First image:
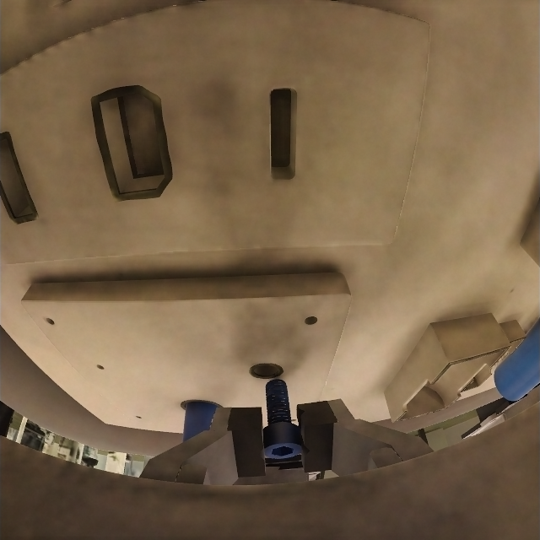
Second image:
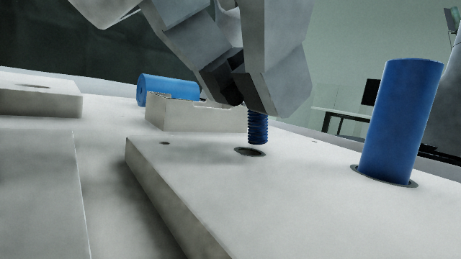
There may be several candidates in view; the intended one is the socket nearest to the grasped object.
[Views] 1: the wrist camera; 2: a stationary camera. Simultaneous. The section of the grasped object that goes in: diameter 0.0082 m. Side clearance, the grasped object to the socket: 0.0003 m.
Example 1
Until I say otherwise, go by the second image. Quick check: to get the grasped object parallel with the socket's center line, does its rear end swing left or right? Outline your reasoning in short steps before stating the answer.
Leading end at x=257, y=141
10 mm back along its center line: x=257, y=117
If it were straight, that would be at x=262, y=117
The difference has a component of 4.3 px left
At about 2.53 px/mm, that's 4.3 / 2.53 = 1.7 mm
Its rear end leans asin(1.7 / 10) = 10° that way, so its leading end points right
Answer: right
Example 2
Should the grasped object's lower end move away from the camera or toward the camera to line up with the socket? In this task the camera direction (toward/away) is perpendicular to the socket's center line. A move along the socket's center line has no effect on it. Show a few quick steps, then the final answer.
The second image: leading end at x=257, y=141, socket at x=249, y=151
The first image: leading end at x=276, y=385, socket at x=266, y=371
Let g be the gap along the axis, d the offset away from the second image's camera, and s the offset to the right in the second image
s ≈ 2.4 mm
In the second image it looks 4.6 mm out along the axis: 0.97 g + 0.25 d = 4.6
In the first image it looks 3.5 mm across the axis (right is positive): 0.72 d - 0.69 s = 3.5
Solving: g = 2.9 mm, d = 7.2 mm
Answer: toward
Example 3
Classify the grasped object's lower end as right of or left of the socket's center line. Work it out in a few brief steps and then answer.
Leading end at x=257, y=141, socket at x=249, y=151
Gap along the axis ≈ 3.0 mm
Pushed straight in, it lands at x=256, y=148
Its miss has a component of 6.0 px right
Scale that way ≈ 2.55 px/mm
Offset = 6.0 / 2.55 = 2.4 mm
Answer: right
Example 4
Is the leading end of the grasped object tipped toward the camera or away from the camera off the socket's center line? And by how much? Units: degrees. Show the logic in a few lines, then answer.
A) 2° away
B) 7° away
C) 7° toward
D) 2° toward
If it were straight, the grasped object would be seen about 78° from end-on
It's seen about 71° from end-on
Its rear end leans 78 - 71 = 7° toward the camera, so its leading end points away from the camera
Answer: B
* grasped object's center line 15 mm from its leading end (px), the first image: x=279, y=418
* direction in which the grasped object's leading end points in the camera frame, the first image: [-0.06, -0.47, 0.88]
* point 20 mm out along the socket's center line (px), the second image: x=259, y=99
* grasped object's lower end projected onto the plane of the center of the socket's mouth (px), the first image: x=275, y=379
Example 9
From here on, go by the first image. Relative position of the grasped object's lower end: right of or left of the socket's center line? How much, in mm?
3.4 mm right
